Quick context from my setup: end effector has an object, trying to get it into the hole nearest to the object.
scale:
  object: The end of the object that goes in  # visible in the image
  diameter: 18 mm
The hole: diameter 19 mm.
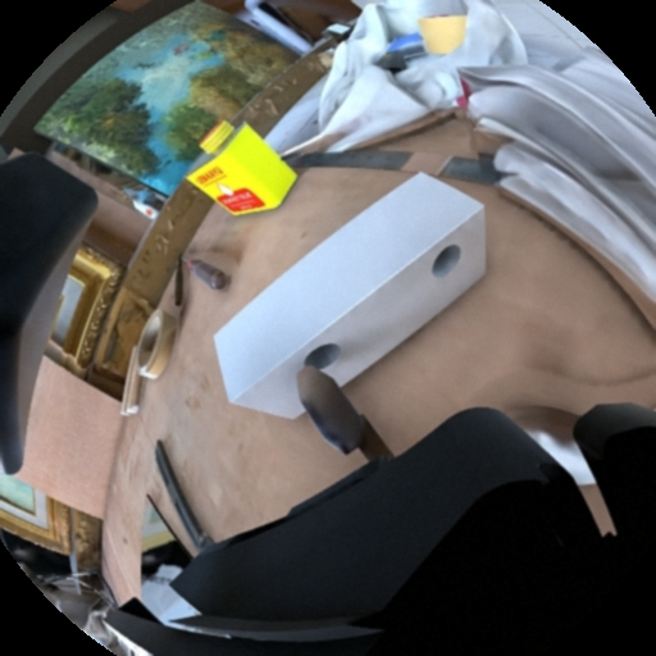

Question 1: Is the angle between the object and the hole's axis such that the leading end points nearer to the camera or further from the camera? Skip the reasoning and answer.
Nearer

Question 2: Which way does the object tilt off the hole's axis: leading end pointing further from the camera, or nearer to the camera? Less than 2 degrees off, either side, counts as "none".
Nearer

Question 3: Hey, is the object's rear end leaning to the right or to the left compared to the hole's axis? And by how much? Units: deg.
7.1 degrees right

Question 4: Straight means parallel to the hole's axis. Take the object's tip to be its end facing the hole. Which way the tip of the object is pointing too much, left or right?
It points too much to the left.
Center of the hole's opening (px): (322, 357)
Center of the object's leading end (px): (304, 371)
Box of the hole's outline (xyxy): [304, 343, 340, 370]
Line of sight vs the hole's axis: 58.4 degrees
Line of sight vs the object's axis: 69.9 degrees
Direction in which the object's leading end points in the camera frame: [-0.56, -0.72, 0.42]
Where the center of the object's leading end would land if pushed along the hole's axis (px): (301, 365)
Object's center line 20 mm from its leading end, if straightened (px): (322, 408)
